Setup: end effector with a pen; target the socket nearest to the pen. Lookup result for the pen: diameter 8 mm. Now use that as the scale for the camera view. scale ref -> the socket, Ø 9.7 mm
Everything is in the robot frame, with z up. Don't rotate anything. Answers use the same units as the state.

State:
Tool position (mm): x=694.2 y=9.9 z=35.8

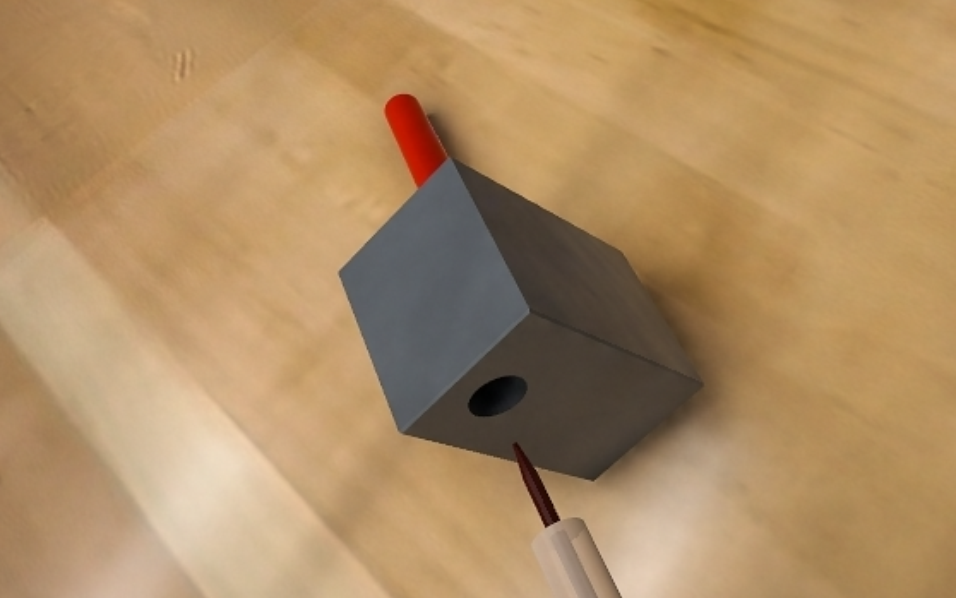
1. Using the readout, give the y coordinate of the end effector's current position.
9.9 mm
